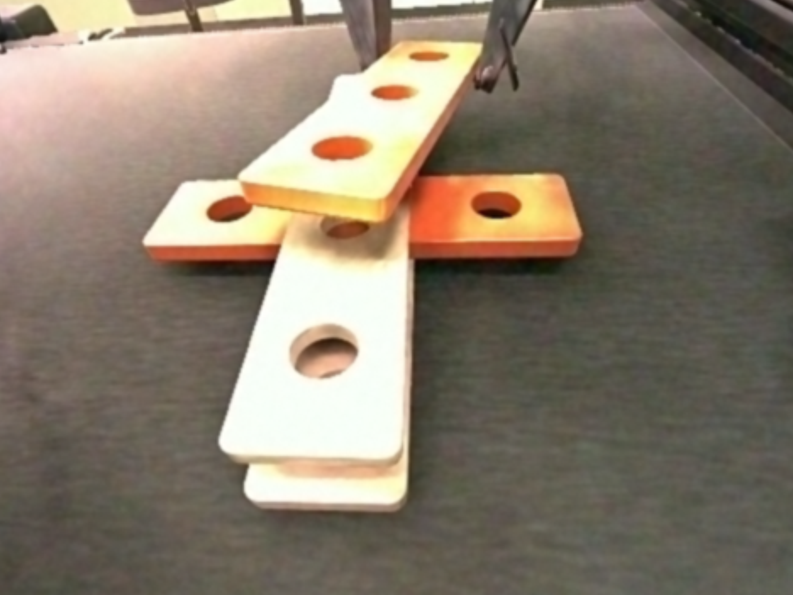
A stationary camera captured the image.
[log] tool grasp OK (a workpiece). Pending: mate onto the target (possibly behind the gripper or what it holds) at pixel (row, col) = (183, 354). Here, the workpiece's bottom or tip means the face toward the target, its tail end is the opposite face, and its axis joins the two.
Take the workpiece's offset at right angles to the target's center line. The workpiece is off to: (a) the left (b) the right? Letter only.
b

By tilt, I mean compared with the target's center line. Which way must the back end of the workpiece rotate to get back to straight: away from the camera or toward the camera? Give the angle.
Toward the camera, 4°

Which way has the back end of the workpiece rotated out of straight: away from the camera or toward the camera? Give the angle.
Away from the camera, 4°

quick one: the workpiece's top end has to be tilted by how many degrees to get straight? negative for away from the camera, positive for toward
+4°

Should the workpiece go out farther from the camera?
No

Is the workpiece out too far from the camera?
Yes

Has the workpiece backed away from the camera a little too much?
Yes

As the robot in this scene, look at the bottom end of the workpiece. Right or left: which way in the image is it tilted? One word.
left

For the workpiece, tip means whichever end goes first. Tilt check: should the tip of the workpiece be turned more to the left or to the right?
right
